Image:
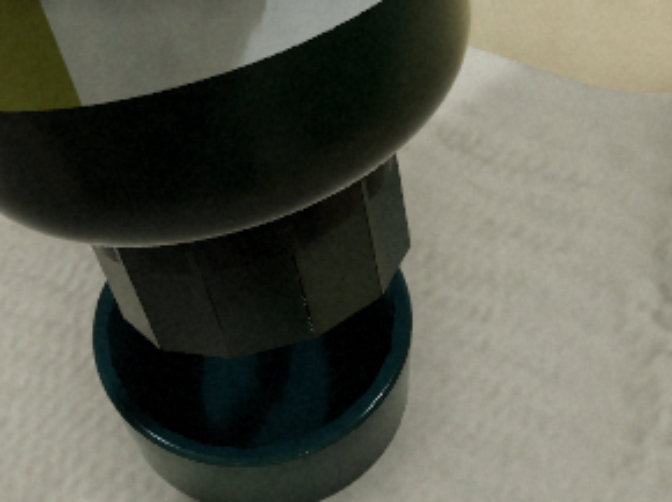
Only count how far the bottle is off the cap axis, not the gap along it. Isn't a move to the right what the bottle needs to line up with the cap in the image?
No
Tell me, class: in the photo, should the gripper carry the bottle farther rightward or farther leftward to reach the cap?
It should carry it farther leftward.
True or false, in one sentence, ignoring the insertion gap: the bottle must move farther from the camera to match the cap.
False, it must not move farther from the camera.
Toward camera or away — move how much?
1.1 mm toward the camera.
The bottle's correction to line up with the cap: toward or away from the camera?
Toward
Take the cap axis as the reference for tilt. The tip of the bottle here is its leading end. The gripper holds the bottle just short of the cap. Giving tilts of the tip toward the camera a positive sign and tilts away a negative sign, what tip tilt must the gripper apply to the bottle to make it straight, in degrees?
-21°
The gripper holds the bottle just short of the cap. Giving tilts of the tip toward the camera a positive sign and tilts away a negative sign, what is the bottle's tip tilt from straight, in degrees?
+21°
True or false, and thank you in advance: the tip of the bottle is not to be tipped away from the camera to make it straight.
False
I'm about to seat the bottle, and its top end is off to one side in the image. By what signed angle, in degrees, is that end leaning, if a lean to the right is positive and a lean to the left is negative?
-4°
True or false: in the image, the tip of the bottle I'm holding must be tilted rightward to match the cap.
False
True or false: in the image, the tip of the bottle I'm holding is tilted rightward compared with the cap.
True
